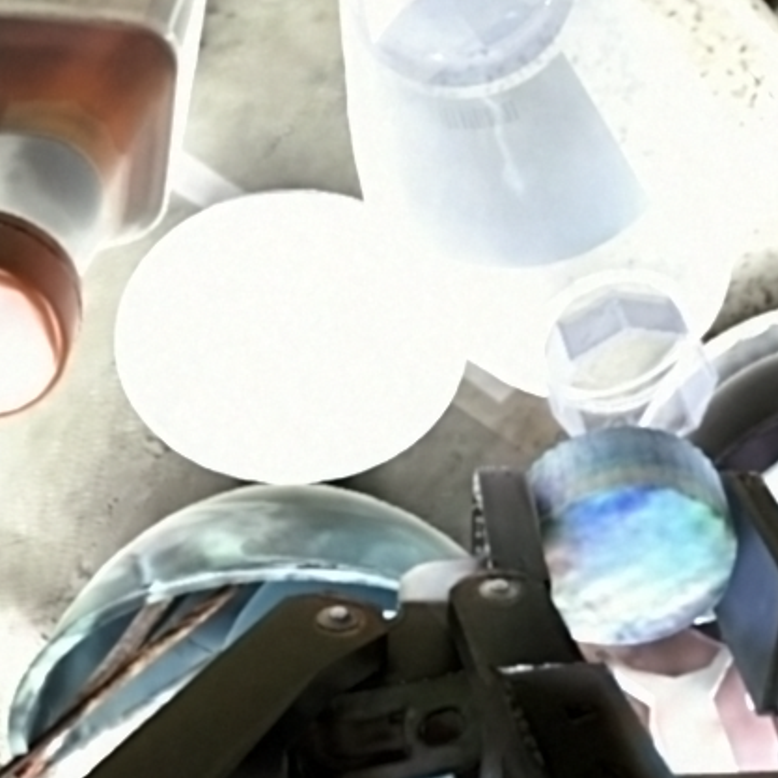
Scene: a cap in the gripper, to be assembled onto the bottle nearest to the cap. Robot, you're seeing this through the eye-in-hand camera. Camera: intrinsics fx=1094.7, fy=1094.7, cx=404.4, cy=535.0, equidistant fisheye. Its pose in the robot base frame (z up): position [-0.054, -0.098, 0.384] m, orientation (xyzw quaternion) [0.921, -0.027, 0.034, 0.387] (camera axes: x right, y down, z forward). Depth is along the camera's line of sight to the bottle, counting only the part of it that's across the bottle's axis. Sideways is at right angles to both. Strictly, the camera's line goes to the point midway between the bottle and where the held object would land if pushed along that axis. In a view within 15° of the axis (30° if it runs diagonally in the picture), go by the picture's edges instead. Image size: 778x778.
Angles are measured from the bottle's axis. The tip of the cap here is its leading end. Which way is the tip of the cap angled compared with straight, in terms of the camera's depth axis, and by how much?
Away from the camera, 6°
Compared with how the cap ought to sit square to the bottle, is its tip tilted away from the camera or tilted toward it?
Away from the camera
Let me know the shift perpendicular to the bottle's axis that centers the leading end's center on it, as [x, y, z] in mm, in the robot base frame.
[6.0, 9.0, 0.0]
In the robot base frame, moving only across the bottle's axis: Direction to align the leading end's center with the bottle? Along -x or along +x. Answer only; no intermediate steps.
+x
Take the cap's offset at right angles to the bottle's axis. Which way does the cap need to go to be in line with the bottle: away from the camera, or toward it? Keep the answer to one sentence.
It needs to go toward the camera.
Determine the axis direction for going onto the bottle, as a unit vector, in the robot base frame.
[0.00, 0.00, -1.00]
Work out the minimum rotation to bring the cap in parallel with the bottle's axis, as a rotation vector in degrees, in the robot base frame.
[4, 6, 0]
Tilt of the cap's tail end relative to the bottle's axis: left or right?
left
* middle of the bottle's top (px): [636, 395]
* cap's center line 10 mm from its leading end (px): [626, 553]
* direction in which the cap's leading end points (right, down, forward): [0.01, -0.66, 0.75]
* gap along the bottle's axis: 16.7 mm
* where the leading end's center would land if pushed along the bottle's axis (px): [595, 439]
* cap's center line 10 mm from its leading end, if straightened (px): [632, 556]
